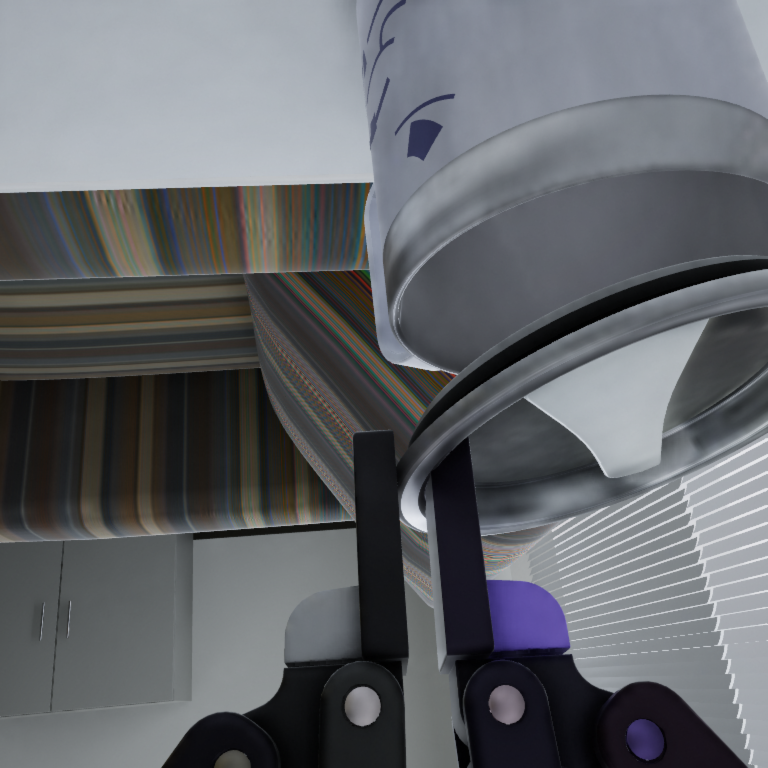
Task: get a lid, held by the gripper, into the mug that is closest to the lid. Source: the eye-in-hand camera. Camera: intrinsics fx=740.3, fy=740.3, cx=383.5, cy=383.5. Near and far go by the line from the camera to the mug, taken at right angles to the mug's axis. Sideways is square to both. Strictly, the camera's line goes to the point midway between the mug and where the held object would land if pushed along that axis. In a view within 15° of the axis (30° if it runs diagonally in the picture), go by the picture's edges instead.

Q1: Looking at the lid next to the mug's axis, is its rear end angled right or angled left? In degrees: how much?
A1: right, 12°

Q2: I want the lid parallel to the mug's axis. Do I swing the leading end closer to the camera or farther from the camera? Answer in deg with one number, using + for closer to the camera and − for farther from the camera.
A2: 2

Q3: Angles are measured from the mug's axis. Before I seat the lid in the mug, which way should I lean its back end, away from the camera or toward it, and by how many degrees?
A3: Away from the camera, by 2 degrees.

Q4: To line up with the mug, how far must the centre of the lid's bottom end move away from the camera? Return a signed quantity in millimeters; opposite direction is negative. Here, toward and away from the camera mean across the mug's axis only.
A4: 10

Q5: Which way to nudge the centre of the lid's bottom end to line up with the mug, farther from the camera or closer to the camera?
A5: farther

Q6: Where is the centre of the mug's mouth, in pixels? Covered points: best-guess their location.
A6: (592, 300)

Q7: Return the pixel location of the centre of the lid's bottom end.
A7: (605, 390)

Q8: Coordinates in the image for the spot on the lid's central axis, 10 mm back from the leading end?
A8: (627, 435)

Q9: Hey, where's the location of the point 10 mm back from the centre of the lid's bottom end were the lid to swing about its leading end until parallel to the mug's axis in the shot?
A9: (616, 439)

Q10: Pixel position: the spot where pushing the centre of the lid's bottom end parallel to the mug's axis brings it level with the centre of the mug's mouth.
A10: (580, 280)
